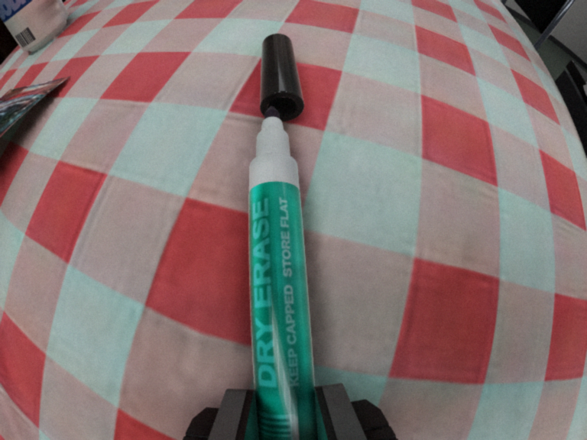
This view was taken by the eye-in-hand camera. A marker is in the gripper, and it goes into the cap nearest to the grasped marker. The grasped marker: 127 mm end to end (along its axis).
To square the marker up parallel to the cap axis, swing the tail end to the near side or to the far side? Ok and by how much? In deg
3 deg to the far side
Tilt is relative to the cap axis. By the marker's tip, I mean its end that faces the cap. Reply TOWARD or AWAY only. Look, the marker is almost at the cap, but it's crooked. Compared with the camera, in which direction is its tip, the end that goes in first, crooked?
AWAY
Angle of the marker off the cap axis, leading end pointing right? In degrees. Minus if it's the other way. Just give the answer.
1
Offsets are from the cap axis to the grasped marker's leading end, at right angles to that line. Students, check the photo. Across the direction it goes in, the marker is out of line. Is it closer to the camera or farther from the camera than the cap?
Closer
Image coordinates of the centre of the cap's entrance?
[282, 108]
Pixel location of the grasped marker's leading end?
[271, 107]
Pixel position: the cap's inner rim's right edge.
[297, 107]
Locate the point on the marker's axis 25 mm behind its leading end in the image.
[273, 162]
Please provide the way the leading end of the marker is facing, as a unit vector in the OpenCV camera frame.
[-0.06, -0.92, 0.38]
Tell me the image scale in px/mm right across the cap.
2.7
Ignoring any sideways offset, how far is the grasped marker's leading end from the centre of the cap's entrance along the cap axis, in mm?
1 mm
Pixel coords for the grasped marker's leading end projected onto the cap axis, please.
[282, 109]
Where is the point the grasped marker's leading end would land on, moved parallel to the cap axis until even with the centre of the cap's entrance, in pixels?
[271, 105]
